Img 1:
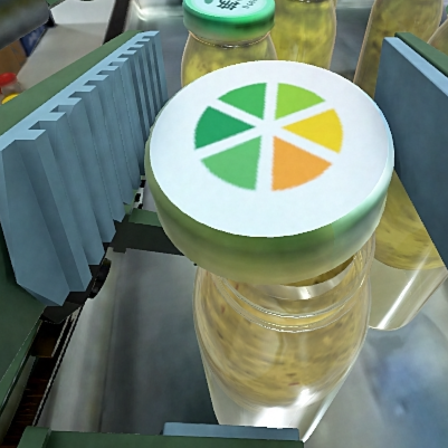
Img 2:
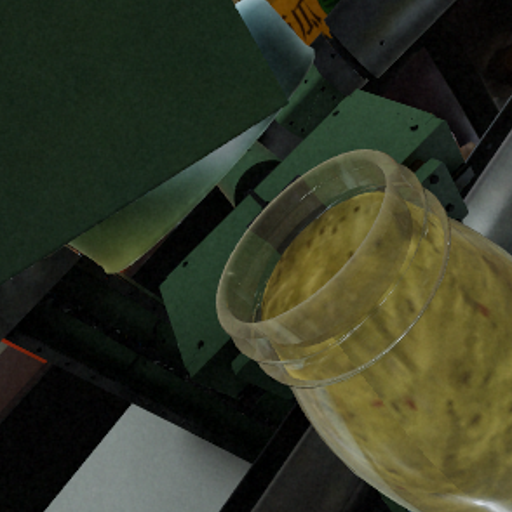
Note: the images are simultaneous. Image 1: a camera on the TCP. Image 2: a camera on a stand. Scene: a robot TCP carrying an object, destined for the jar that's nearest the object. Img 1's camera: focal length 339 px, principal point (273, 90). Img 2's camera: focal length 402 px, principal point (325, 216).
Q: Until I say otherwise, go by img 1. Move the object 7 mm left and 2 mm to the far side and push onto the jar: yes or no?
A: No. That move goes the wrong way. Swing the object's rear end 4° right and 3° to the far side, pivoting on its leading end. Move the object 7 mm right and 2 mm to the far side. Then guide it straight on.

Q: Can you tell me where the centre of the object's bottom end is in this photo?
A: (270, 165)

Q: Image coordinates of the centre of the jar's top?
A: (292, 209)

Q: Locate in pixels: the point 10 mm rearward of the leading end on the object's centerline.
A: (269, 135)

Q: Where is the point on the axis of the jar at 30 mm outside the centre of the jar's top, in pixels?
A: (305, 129)

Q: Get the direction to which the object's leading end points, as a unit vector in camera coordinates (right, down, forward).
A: [0.02, 0.77, 0.63]

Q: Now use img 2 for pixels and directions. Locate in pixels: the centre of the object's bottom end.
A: (212, 157)

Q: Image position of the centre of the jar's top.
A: (297, 230)

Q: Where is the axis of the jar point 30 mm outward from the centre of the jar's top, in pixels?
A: (170, 110)

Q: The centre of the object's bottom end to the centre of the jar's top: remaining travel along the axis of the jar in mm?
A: 19 mm

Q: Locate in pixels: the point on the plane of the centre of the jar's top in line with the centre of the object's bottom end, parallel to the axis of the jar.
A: (282, 223)

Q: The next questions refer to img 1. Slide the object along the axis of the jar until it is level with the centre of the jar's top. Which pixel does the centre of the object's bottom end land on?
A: (266, 212)
